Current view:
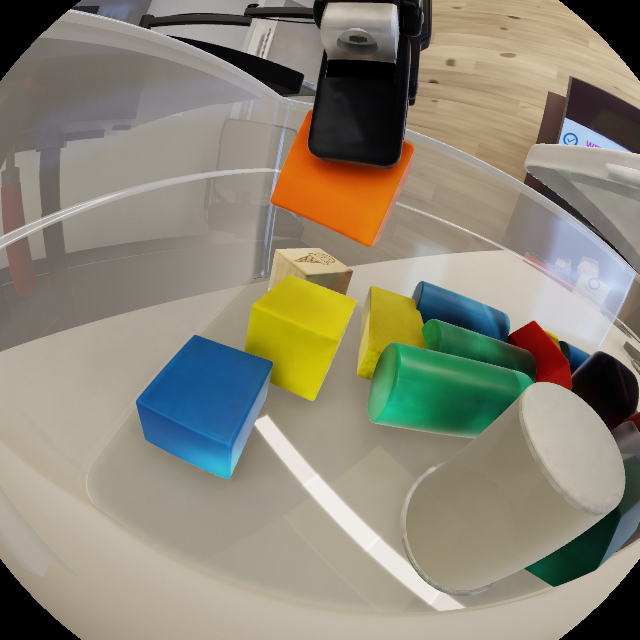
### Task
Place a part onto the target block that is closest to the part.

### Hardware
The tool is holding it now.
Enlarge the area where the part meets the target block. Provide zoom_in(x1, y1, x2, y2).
zoom_in(150, 120, 450, 420)
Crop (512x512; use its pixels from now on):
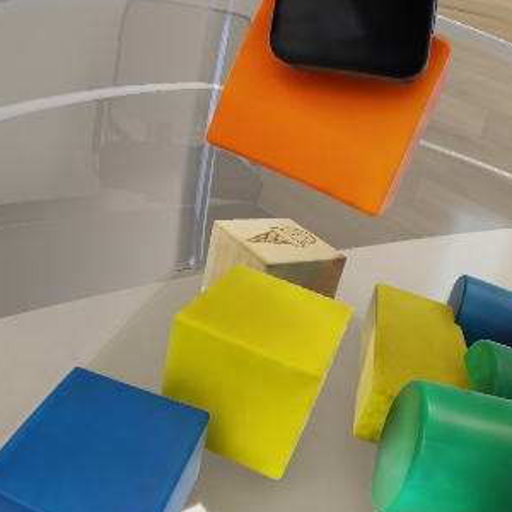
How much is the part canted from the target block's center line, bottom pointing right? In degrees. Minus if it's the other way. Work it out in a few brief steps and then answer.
Bottom at [306, 178]
10 mm back along its center line: [329, 128]
If it were straight, that would be at [321, 125]
The difference has a component of 9.1 px right
At about 5.73 px/mm, that's 9.1 / 5.73 = 1.6 mm
Its upper end leans asin(1.6 / 10) = 9° that way, so its bottom points left
So: -9
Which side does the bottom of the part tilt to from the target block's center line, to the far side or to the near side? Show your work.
If it were straight, the part would be seen about 78° from end-on
It's seen about 85° from end-on
Its upper end leans 85 - 78 = 7° to the far side, so its bottom points to the near side
So: Near side
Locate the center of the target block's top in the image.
[273, 308]
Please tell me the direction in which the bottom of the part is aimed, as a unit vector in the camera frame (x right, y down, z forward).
[-0.40, 0.83, 0.40]
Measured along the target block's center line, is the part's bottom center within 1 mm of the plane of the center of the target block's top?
No
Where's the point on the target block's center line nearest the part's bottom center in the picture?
[307, 178]
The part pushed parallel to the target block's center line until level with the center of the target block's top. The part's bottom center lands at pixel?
[272, 308]
